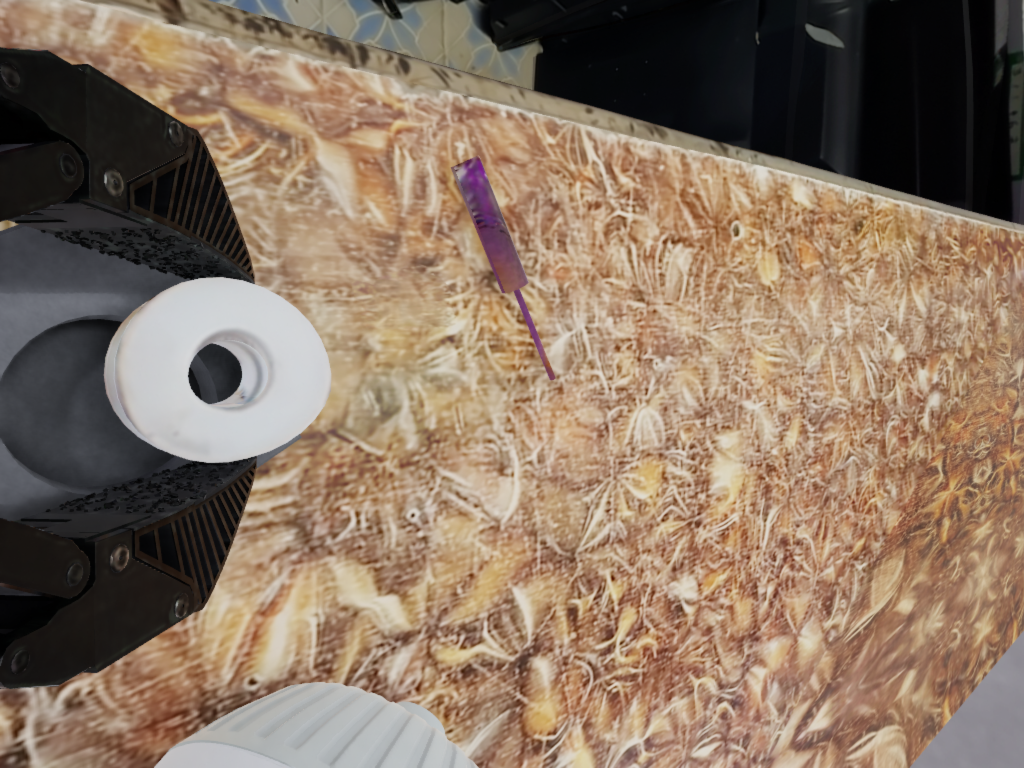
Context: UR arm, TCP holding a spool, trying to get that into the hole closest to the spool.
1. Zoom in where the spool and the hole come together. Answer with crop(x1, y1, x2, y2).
crop(0, 138, 630, 768)
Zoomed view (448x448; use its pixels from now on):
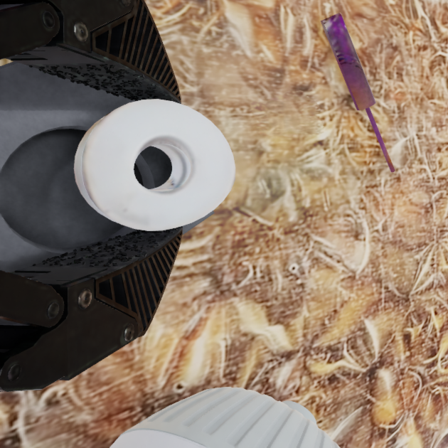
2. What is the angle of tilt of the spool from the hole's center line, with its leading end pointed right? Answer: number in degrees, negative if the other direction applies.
4
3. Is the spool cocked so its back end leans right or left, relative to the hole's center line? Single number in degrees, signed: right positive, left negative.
-4
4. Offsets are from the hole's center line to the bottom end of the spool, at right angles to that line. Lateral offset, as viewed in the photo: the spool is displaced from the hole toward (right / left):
Right
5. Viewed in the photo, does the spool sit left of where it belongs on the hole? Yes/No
No
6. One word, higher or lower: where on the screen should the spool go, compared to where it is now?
lower
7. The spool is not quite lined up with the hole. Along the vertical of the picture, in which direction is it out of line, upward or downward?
Upward
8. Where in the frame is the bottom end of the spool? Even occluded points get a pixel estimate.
(149, 168)
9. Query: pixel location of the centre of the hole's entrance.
(83, 191)
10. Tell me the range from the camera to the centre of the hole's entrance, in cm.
21.9 cm
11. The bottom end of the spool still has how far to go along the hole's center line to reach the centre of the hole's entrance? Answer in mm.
Hard to tell when looking along the axis: about 0 to 19 mm. A side view would settle it.
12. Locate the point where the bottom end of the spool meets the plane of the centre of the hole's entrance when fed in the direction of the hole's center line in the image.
(145, 168)
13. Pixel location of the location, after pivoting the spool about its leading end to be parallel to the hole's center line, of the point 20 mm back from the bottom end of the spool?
(163, 168)
